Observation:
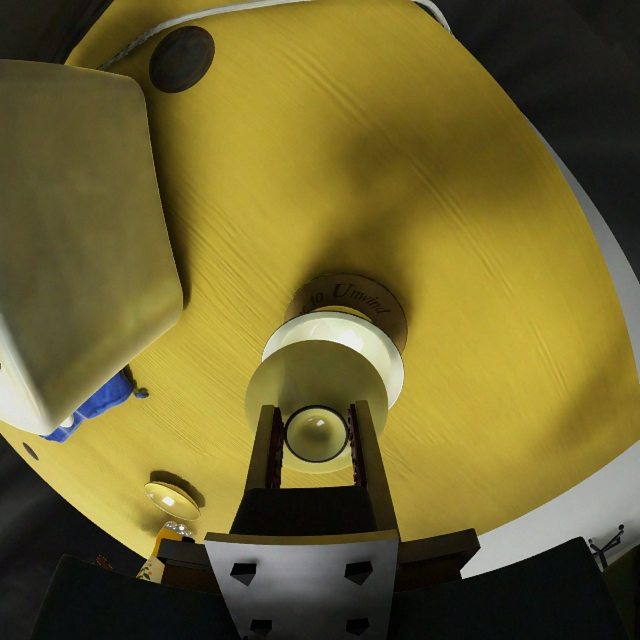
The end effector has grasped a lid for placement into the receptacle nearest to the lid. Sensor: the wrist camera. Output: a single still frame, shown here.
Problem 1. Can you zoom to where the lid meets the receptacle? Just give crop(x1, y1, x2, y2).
crop(180, 230, 490, 540)
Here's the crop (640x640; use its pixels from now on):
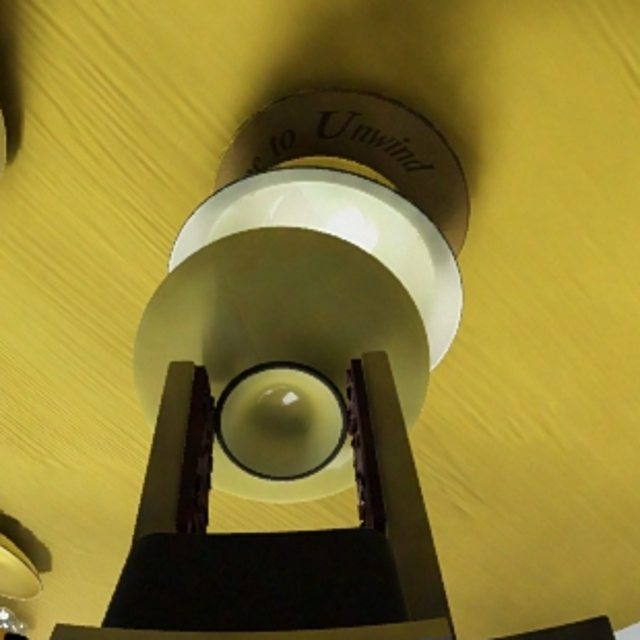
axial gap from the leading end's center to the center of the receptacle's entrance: 38 mm

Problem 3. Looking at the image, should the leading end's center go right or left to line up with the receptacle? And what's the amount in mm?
right, 4 mm

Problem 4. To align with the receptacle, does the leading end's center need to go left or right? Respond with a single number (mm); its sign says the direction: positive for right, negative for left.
4
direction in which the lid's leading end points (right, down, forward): [-0.01, -0.07, 1.00]
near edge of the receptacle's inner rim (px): (339, 175)
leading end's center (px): (281, 373)

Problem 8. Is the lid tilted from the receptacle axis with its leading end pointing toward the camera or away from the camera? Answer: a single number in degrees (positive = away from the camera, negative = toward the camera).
23
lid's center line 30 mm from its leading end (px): (281, 422)

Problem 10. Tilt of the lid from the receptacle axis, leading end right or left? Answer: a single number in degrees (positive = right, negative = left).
-5
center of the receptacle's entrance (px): (312, 304)
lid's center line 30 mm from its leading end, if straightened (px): (260, 463)
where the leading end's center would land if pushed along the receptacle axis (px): (300, 289)

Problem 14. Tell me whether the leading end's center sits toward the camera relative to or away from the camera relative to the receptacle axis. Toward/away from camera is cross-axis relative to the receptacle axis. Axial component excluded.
toward

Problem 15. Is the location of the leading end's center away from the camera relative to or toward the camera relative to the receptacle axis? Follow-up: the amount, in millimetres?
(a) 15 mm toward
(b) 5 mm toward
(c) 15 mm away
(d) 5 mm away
b
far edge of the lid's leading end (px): (259, 498)
